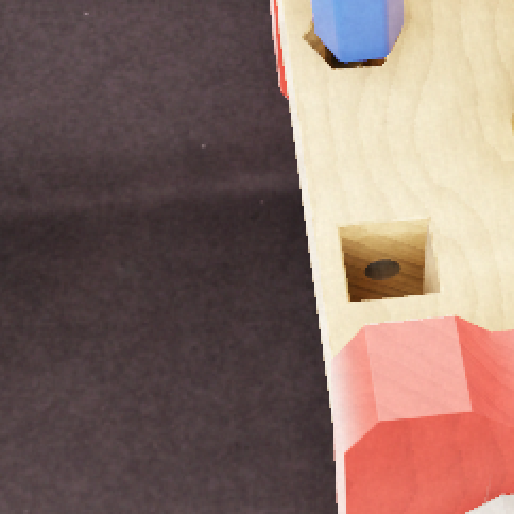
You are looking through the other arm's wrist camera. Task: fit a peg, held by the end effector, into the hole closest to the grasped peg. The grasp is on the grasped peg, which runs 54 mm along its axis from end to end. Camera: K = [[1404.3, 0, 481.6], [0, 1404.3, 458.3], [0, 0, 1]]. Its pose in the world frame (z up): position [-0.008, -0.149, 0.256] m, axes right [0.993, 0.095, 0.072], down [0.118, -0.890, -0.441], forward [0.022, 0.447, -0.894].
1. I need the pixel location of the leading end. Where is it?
[359, 26]

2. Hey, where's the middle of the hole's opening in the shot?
[351, 34]

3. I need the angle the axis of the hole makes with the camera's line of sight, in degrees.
43

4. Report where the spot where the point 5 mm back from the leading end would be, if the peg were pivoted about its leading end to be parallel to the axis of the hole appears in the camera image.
[359, 6]

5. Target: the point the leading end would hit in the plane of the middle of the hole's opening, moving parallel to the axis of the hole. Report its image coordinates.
[359, 35]

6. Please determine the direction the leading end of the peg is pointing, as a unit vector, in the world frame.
[0.01, 0.19, -0.98]

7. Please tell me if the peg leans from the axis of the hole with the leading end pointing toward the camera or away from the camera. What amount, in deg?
11 degrees away

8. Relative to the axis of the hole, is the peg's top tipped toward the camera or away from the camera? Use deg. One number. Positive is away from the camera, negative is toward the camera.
-11

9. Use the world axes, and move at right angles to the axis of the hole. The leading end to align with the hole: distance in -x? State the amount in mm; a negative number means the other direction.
+1.5

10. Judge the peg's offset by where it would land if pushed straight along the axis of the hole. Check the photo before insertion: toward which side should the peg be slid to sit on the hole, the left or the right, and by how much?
The left, 1.5 mm

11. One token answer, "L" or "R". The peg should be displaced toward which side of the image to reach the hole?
L

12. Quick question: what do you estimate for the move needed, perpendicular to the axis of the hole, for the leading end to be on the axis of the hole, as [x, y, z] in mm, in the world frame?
[-1.5, 0.0, 0.0]
